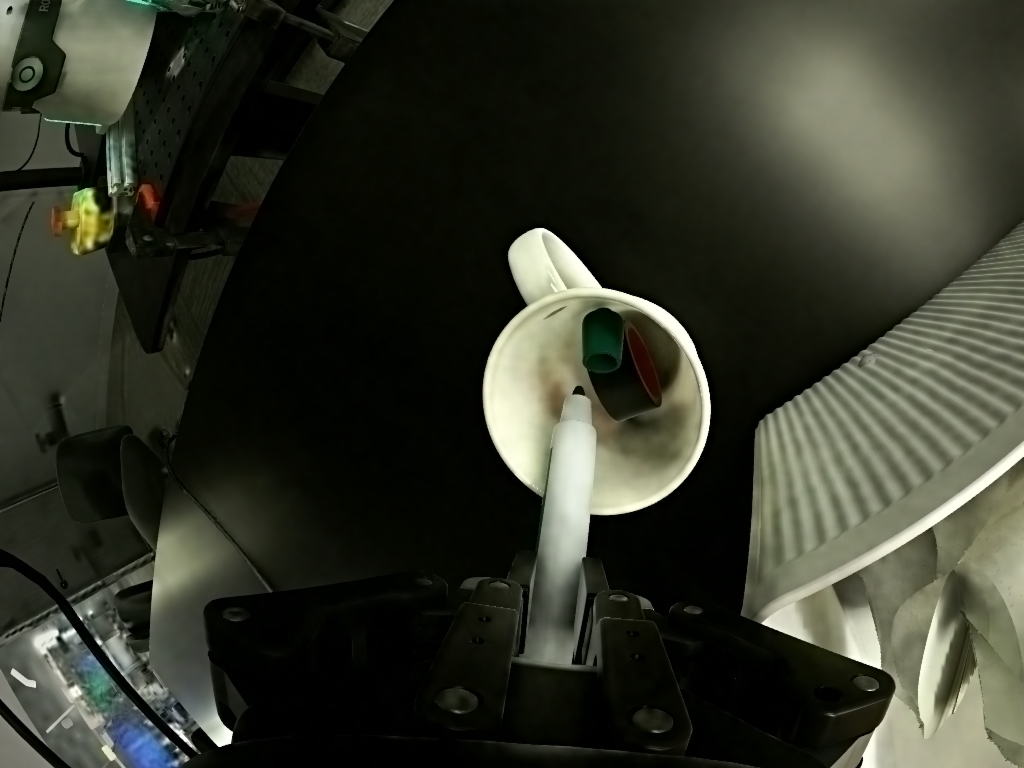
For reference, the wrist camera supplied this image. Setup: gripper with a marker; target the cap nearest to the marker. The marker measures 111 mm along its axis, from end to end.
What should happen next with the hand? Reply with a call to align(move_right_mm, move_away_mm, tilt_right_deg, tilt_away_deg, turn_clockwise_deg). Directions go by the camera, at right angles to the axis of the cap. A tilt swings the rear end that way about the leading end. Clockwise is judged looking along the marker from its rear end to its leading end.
align(8.5, -5.2, -1, 3, 0)
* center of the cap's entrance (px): (601, 363)
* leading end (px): (579, 387)
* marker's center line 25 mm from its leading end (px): (574, 439)
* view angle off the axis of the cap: 54.6°
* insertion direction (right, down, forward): [0.17, -0.84, 0.52]
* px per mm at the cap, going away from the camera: 1.4
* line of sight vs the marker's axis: 55.2°
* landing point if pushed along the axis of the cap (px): (581, 368)
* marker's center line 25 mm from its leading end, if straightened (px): (572, 440)
